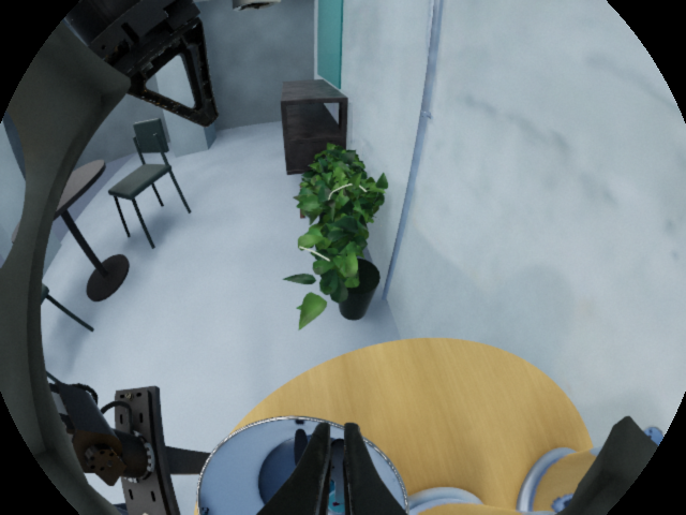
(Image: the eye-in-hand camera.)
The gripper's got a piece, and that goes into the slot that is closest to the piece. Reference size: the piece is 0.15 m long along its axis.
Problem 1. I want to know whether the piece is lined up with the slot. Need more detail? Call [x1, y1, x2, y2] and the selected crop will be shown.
[310, 405, 420, 515]
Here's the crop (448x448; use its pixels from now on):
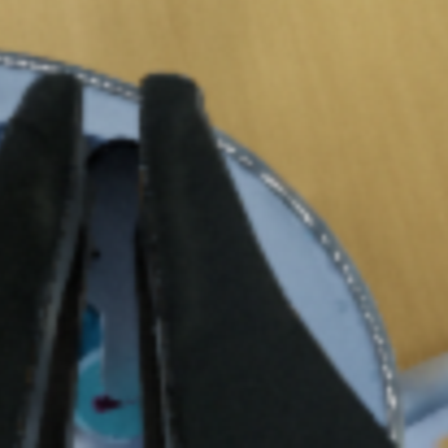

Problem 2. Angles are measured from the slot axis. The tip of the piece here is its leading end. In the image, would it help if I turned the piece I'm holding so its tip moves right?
No

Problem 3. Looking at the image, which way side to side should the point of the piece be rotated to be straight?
Left

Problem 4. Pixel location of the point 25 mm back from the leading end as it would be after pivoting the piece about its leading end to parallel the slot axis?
(144, 383)

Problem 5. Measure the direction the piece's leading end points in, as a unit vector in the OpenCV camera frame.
[0.00, 0.91, 0.42]

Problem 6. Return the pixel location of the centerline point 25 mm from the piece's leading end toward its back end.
(132, 374)

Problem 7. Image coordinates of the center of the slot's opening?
(122, 396)

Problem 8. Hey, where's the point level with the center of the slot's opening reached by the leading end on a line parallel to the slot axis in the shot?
(132, 395)

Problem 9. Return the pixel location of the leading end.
(133, 394)

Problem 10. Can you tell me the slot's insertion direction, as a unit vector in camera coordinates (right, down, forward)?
[-0.08, 0.87, 0.49]

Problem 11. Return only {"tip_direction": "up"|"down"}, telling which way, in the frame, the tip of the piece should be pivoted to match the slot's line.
{"tip_direction": "up"}

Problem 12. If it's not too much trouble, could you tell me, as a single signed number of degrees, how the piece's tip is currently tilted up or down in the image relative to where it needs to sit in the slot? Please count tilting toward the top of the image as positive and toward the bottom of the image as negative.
-4°

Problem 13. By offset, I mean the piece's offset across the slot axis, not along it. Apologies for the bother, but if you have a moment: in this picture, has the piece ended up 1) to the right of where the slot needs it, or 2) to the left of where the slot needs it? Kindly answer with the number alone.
1

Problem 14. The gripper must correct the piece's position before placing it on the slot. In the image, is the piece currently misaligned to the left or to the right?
To the right

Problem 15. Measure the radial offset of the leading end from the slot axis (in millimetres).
2.1
